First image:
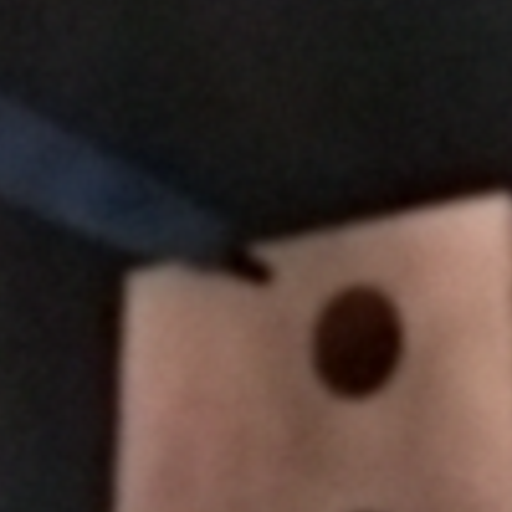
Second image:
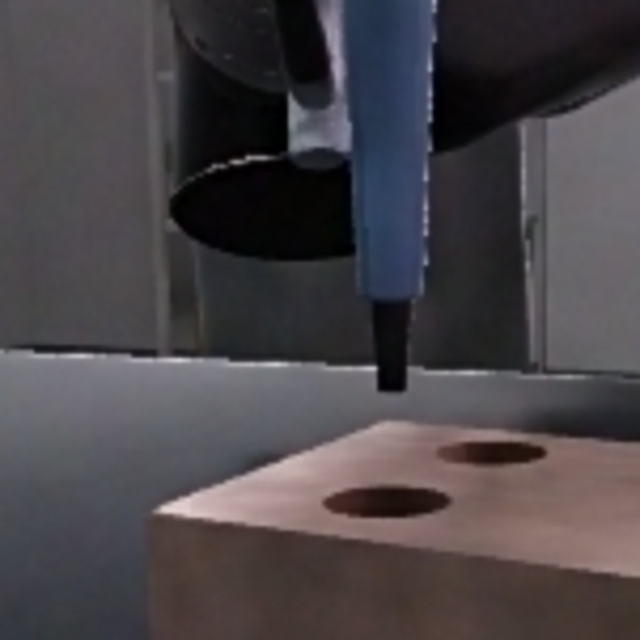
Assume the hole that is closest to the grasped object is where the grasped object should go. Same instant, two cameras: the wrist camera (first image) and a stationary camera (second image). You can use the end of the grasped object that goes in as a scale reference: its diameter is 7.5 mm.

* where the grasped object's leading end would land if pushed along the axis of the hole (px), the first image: (335, 312)
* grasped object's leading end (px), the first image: (265, 276)
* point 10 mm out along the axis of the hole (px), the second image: (384, 398)
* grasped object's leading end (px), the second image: (392, 391)
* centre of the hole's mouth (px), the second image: (387, 501)
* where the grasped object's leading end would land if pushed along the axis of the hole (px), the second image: (394, 513)
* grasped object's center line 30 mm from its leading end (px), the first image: (65, 179)
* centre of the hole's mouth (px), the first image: (356, 341)
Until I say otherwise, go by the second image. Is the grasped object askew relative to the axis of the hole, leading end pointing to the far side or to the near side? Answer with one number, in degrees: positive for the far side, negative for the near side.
-1.1
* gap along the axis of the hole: 0.0114 m
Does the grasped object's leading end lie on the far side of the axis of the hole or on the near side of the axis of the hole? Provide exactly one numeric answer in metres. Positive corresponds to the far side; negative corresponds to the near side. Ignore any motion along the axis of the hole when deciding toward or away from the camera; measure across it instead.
-0.0044
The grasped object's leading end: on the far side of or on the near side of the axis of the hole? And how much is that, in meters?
near side, 0.0044 m
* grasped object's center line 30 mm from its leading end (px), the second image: (388, 54)
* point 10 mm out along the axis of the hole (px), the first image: (294, 310)
